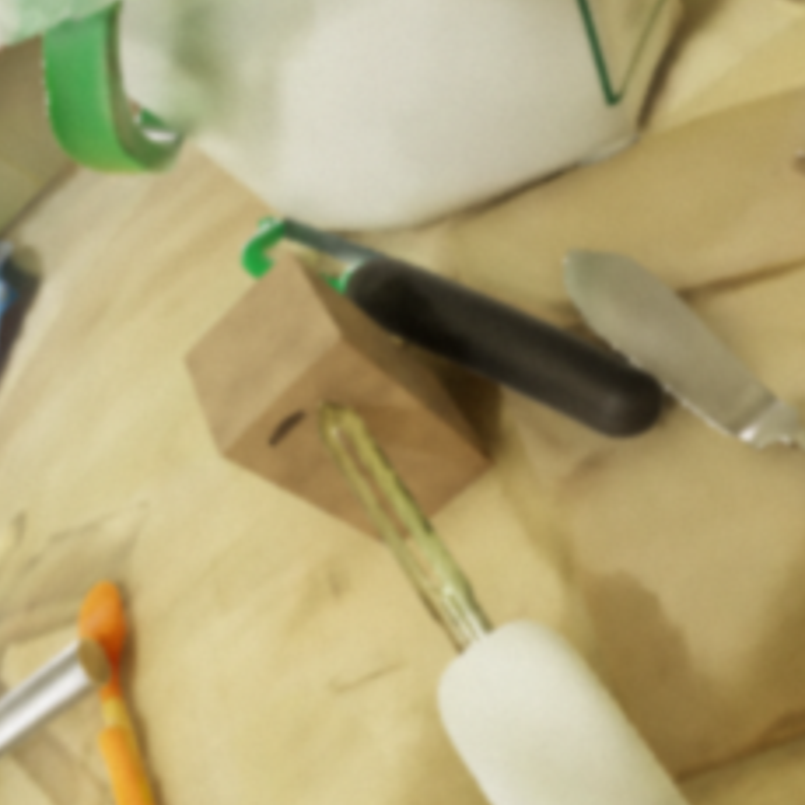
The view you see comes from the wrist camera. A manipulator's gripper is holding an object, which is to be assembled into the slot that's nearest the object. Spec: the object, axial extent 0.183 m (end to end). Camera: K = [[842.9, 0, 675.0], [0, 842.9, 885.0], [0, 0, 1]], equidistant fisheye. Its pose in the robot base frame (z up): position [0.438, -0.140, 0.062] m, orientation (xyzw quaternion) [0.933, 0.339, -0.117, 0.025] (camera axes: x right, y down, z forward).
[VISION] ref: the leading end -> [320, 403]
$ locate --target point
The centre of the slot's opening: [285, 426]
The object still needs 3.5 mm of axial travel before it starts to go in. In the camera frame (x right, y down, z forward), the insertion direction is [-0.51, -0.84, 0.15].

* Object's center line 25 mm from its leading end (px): [371, 480]
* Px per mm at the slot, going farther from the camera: 3.2
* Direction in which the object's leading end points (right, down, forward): [-0.56, -0.83, -0.05]
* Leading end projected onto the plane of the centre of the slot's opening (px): [315, 394]
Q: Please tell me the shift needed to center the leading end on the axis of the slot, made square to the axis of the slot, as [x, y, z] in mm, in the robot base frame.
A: [-3.1, -9.4, -1.4]
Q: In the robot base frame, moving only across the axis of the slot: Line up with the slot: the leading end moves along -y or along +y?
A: -y
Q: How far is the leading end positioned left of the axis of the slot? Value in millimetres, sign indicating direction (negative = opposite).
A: -9
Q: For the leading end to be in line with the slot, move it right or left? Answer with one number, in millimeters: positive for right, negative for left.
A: -9
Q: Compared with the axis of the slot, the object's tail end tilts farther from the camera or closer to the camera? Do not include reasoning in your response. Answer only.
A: Farther
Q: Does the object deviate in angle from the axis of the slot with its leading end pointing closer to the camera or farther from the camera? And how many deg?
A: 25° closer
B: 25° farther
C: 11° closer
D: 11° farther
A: C
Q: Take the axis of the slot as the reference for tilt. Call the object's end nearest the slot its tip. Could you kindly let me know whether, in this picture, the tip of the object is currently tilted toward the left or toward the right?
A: The tip is tilted toward the left.
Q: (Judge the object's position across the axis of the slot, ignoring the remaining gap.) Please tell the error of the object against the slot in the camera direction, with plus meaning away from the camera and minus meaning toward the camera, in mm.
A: -4 mm
